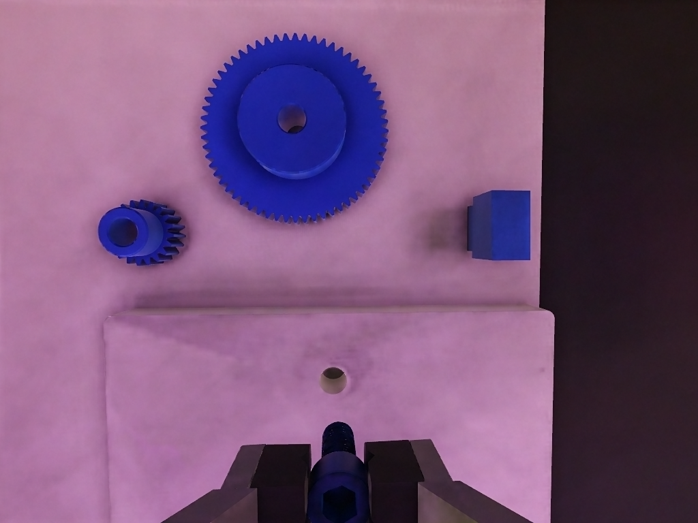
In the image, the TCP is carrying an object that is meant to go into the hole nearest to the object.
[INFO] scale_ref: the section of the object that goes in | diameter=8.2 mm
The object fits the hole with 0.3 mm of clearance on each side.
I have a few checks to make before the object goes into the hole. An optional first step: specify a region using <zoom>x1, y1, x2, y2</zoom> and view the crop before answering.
<zoom>250, 330, 440, 520</zoom>
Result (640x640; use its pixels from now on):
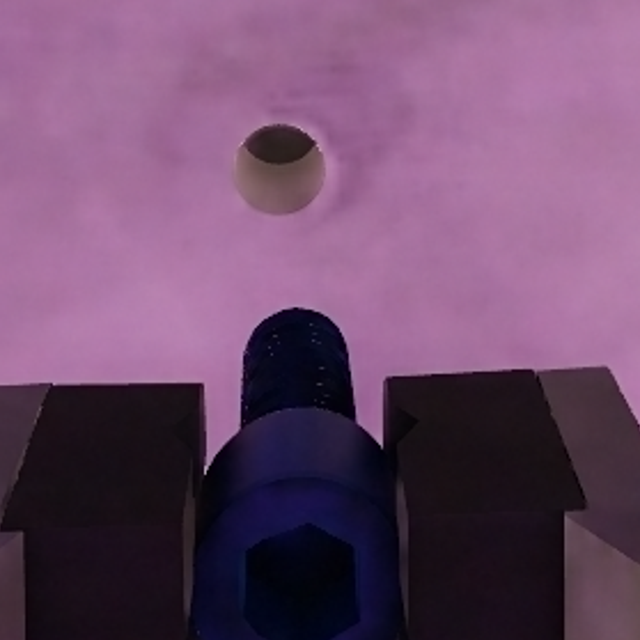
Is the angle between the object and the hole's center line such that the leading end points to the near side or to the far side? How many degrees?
2° to the far side
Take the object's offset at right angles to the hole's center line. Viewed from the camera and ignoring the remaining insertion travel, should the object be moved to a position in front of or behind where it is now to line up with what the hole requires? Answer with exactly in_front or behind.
in_front
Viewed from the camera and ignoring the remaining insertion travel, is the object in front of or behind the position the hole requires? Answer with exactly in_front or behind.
behind
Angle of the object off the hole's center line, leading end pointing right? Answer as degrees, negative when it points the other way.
0
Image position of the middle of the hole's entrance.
[279, 169]
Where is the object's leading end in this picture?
[295, 356]
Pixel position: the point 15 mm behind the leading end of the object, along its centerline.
[296, 465]
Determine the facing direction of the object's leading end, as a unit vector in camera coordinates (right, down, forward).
[-0.03, -0.01, 1.00]
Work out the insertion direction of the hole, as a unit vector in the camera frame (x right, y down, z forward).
[-0.04, -0.05, 1.00]
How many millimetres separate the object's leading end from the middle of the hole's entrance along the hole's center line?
27.4 mm
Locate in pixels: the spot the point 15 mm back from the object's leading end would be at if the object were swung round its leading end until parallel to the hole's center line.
[298, 473]
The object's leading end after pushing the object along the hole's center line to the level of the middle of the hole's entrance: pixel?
[293, 215]
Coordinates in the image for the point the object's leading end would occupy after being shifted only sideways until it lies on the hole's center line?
[278, 298]
